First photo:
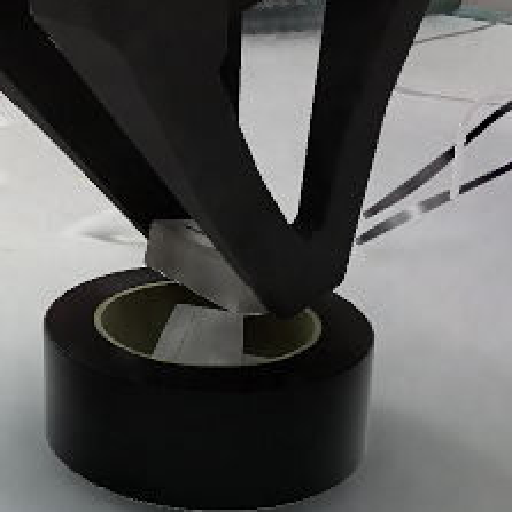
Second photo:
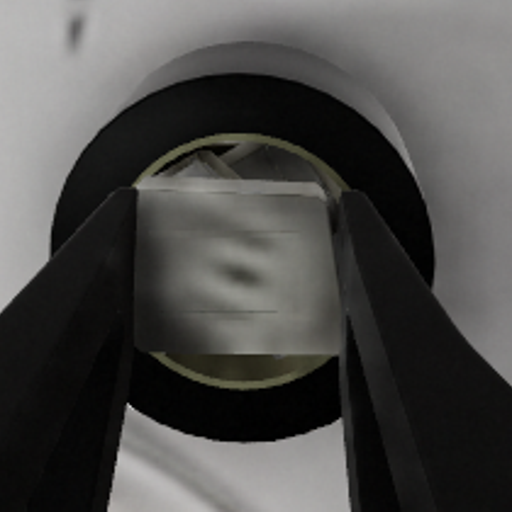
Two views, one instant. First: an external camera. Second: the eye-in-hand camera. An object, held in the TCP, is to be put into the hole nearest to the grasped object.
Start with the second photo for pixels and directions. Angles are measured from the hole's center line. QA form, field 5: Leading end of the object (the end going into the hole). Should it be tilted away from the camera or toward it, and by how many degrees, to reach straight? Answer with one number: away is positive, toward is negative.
-12.2°
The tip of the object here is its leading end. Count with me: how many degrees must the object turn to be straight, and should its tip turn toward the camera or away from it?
12.2 degrees, toward the camera.
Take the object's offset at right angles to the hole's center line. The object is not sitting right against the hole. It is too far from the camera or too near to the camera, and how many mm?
Too near to the camera, by 4 mm.
